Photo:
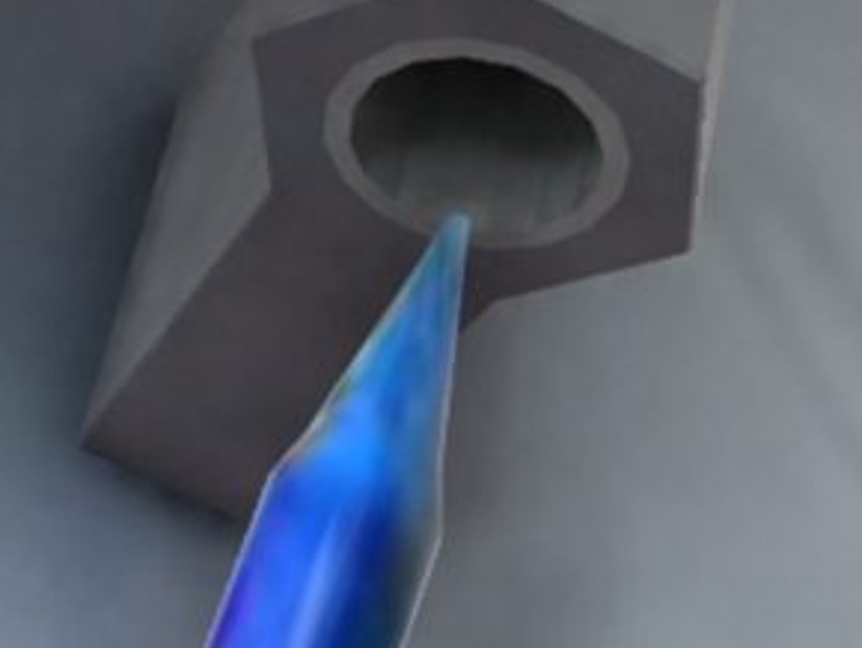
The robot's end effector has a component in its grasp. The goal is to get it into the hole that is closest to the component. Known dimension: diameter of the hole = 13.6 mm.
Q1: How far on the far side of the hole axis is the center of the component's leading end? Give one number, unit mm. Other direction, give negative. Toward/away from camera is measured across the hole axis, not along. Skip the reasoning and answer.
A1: 2.8

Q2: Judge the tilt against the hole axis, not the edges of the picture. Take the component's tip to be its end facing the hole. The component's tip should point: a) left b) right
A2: a

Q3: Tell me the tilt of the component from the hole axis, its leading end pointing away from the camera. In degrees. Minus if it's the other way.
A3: -9

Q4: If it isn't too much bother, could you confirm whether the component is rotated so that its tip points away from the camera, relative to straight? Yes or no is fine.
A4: No
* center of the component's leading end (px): [458, 219]
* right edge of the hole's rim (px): [602, 176]
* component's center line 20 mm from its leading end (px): [345, 542]
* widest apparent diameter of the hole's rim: 256 px
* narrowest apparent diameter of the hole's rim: 169 px
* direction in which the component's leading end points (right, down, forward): [0.32, -0.89, 0.34]
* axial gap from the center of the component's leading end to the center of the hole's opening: 2.7 mm
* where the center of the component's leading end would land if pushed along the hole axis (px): [467, 181]
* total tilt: 11°
